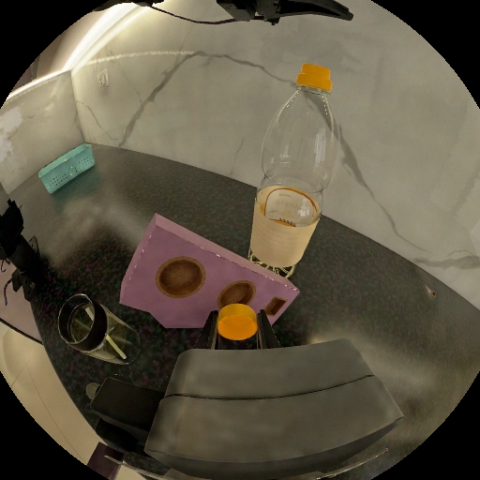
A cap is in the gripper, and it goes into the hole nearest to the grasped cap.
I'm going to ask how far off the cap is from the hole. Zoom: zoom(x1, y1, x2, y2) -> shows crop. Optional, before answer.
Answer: zoom(170, 250, 270, 350)
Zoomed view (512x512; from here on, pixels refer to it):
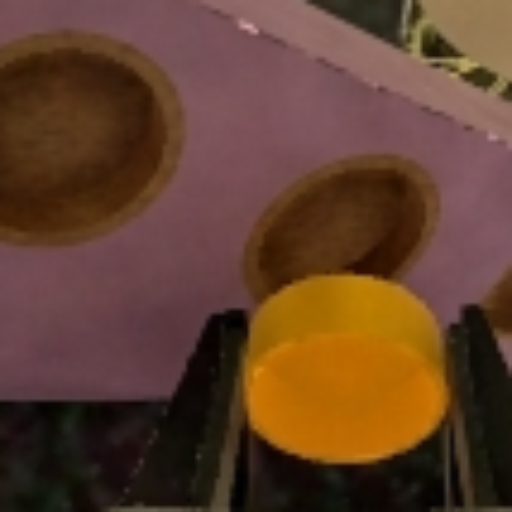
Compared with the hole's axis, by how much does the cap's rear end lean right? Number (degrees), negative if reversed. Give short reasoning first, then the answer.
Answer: Leading end at (344, 339)
10 mm back along its center line: (343, 389)
If it were straight, that would be at (373, 387)
The difference has a component of 25.7 px left
At about 6.99 px/mm, that's 25.7 / 6.99 = 3.7 mm
Its rear end leans asin(3.7 / 10) = 22° that way, so its leading end points right
So: -22
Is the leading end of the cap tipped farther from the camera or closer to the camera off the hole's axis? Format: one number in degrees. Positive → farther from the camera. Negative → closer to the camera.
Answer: 13
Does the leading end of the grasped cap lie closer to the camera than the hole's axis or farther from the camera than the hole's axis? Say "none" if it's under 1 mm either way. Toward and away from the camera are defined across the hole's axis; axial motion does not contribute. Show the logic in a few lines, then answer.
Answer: Leading end at (344, 339), hole at (344, 241)
Gap along the axis ≈ 20.1 mm
Pushed straight in, it lands at (294, 253)
Its miss has a component of 15.6 px closer to the camera
Scale that way ≈ 3.96 px/mm
Offset = 15.6 / 3.96 = 3.9 mm
So: Closer
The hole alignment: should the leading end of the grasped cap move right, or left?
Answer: Right
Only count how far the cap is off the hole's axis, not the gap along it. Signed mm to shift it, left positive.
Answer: -8.1 mm
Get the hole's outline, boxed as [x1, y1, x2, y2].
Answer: [258, 168, 426, 308]
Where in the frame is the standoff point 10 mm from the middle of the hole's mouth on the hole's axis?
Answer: (369, 281)
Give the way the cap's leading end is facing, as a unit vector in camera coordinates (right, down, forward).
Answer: [0.00, -0.39, 0.92]
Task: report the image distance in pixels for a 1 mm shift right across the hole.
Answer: 6.0
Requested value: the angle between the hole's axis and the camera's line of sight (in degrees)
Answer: 50
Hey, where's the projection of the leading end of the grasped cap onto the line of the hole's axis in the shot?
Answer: (397, 324)
